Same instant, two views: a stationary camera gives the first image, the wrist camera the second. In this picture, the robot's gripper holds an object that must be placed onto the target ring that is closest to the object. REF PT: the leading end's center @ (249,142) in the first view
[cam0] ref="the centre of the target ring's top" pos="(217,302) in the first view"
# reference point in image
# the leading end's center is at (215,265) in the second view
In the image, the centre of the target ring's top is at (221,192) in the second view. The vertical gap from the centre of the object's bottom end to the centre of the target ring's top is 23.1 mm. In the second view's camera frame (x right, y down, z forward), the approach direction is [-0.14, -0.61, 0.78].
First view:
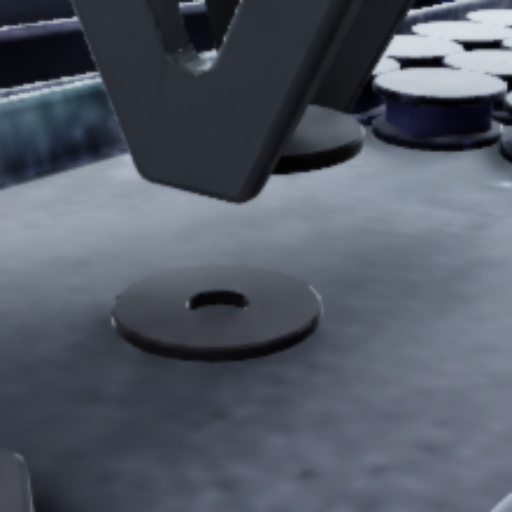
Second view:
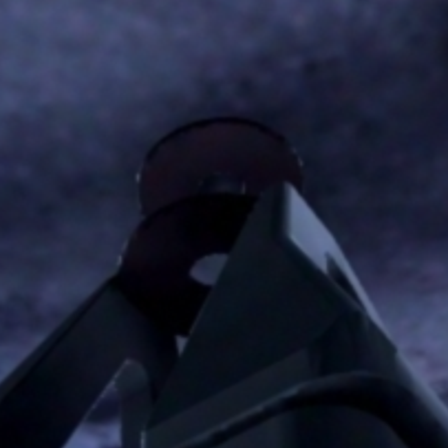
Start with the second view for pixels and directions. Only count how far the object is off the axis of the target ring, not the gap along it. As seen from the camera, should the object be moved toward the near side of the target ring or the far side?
far
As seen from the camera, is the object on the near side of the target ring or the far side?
near
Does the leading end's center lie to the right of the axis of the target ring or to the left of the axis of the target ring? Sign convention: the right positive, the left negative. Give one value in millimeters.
-2.3
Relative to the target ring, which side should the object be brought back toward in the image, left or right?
Right
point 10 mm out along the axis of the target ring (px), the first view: (214,234)
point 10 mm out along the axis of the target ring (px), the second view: (226,230)
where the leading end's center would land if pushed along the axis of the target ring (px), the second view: (206,171)
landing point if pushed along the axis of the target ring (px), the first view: (252,309)
